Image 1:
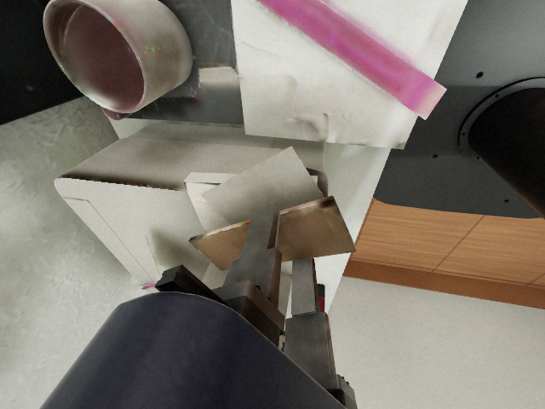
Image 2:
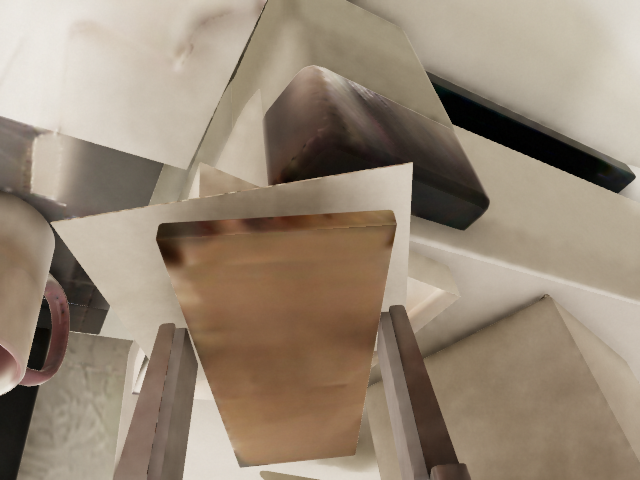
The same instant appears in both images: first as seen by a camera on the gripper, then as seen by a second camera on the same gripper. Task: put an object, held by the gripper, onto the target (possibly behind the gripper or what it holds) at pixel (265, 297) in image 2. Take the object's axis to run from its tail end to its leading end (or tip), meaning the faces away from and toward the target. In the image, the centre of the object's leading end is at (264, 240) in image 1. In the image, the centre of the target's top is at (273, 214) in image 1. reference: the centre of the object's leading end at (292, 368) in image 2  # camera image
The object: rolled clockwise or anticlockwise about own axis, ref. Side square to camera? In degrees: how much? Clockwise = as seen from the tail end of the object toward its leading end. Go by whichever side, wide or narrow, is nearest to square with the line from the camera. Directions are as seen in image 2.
Anticlockwise, 2°
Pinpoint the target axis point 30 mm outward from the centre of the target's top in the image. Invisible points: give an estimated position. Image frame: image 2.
(271, 377)
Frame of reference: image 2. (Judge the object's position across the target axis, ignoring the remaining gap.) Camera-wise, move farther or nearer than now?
Nearer
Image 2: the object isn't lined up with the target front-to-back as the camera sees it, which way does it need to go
forward, toward the camera
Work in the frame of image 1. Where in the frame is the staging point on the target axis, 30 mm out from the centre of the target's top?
(266, 240)
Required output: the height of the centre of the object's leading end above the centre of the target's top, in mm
24.0 mm
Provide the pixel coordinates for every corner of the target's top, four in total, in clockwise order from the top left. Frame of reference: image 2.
(48, 222), (413, 162), (404, 345), (167, 386)
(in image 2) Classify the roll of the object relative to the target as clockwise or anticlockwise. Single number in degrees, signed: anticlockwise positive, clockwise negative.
-5
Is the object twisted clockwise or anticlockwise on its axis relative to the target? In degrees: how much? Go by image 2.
Clockwise, 5°
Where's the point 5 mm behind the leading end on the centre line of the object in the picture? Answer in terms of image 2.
(292, 382)
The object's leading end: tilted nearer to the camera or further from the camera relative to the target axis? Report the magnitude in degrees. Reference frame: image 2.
Further, 1°
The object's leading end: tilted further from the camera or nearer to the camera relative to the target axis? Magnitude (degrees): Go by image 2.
Further, 1°
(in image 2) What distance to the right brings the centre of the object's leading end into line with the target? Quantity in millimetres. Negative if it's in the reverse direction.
-6.8
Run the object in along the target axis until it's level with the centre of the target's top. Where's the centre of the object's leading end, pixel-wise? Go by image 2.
(285, 307)
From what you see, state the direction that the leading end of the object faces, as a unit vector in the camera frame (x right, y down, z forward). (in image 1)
[0.20, -0.61, 0.76]
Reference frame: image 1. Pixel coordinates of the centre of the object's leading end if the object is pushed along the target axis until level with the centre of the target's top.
(270, 221)
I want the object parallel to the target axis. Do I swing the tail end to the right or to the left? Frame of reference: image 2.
Right
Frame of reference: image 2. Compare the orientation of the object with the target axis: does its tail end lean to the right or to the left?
Left
